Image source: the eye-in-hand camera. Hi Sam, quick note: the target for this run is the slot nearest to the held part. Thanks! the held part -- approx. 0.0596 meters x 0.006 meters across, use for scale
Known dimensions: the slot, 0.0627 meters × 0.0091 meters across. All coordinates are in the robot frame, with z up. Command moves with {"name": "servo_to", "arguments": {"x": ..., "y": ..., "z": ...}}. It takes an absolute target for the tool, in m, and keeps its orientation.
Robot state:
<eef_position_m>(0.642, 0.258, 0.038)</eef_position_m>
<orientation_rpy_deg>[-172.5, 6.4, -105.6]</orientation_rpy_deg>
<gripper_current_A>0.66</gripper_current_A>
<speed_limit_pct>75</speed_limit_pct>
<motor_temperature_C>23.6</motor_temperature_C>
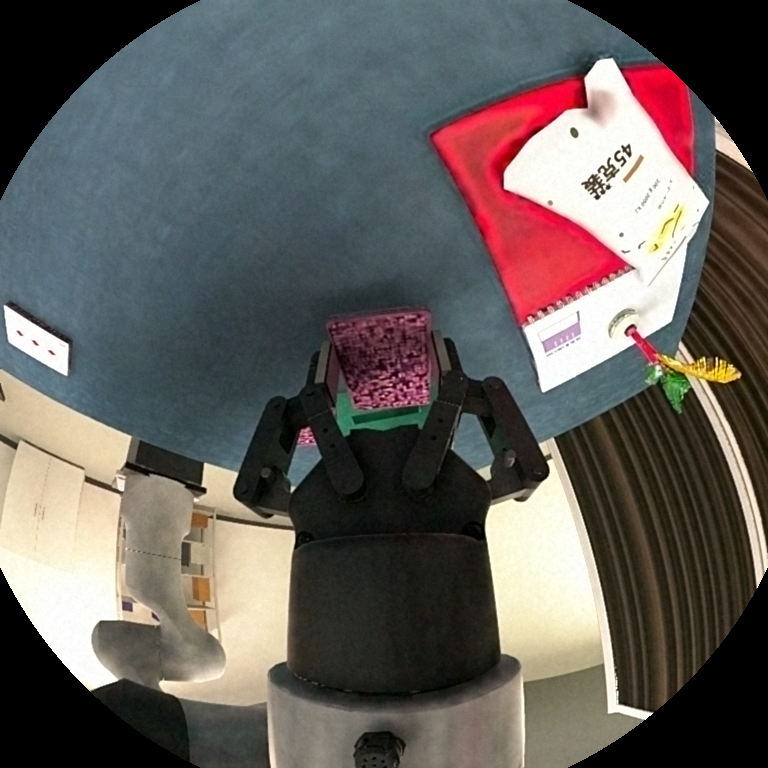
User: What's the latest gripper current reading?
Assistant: 0.66 A
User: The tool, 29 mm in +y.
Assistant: {"name": "servo_to", "arguments": {"x": 0.642, "y": 0.287, "z": 0.038}}
